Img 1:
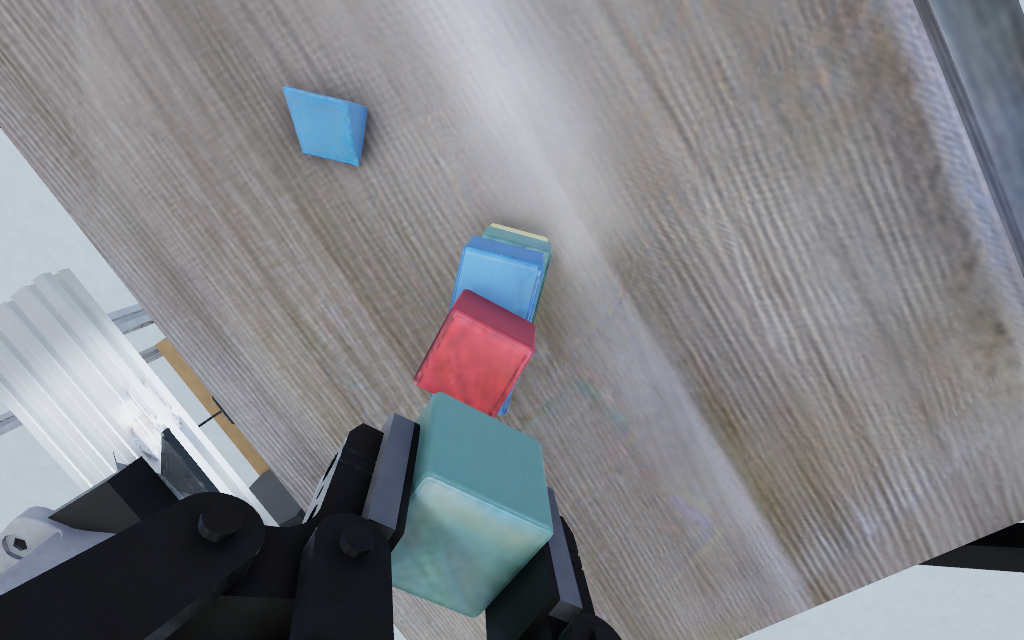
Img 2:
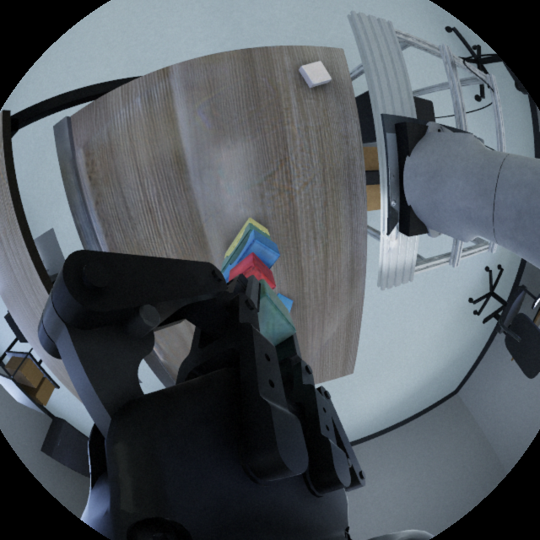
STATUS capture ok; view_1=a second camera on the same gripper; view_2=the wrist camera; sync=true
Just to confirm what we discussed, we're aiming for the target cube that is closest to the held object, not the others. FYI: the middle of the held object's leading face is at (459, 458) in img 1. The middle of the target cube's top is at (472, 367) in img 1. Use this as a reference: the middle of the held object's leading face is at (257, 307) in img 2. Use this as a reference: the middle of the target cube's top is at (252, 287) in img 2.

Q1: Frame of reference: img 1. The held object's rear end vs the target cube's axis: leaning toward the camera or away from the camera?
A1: away

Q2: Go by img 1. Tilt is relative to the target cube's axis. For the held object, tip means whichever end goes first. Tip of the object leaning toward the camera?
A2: Yes

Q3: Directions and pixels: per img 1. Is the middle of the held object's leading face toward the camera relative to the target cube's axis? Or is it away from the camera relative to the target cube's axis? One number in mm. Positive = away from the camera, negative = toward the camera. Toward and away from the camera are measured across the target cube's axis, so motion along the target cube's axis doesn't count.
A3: 7.6

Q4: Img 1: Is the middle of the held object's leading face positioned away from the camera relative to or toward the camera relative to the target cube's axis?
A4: away

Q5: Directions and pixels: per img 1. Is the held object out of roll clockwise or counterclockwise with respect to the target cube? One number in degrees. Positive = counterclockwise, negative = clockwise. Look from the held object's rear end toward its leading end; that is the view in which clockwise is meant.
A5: -5

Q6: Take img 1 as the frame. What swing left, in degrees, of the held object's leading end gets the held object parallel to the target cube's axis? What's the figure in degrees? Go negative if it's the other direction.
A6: -8

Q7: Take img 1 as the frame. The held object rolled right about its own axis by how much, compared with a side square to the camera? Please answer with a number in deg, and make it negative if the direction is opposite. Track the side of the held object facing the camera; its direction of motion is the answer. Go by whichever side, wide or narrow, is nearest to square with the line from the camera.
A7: 27

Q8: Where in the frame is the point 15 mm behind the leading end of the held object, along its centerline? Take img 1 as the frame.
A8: (455, 502)

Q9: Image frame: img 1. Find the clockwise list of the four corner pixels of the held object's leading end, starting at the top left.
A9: (438, 386), (543, 441), (477, 521), (376, 474)

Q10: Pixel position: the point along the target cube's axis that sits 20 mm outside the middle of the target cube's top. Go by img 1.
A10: (463, 392)

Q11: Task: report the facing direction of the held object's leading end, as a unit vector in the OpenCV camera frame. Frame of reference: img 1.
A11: [-0.03, -0.43, 0.90]

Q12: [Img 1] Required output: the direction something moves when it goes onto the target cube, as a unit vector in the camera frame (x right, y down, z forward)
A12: [0.06, -0.27, 0.96]

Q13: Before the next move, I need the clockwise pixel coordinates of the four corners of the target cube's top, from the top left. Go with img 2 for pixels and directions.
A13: (227, 286), (254, 264), (276, 287), (250, 307)

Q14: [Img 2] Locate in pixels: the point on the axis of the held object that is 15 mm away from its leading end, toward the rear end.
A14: (258, 318)

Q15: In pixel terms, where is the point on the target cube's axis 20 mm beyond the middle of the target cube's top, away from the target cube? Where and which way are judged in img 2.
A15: (253, 300)

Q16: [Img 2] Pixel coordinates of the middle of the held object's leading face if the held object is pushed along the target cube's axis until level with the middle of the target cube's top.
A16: (254, 278)

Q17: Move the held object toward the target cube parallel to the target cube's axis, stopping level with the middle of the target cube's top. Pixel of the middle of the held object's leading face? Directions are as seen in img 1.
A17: (478, 392)
